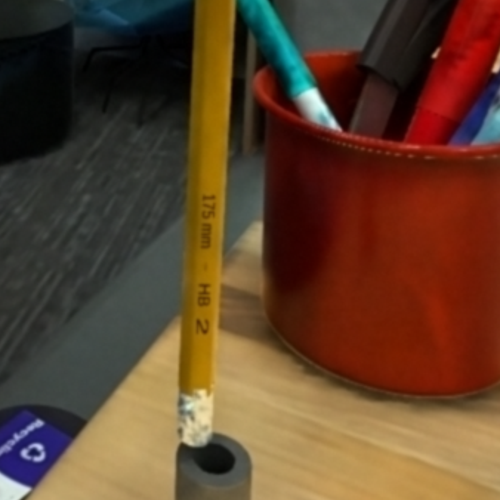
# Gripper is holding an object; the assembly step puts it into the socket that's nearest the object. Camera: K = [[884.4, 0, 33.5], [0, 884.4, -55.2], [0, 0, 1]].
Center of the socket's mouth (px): [213, 458]
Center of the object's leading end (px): [194, 434]
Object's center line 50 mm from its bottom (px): [204, 228]
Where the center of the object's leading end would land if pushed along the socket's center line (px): [194, 450]
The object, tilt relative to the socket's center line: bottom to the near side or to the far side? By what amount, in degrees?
Far side, 1°
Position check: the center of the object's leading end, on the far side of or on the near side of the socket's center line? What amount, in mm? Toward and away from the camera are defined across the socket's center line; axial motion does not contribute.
Far side, 1.6 mm
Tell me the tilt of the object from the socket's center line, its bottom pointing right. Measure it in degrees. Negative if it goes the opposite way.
-1
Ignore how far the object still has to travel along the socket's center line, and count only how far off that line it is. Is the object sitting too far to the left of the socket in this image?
Yes
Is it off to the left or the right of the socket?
left
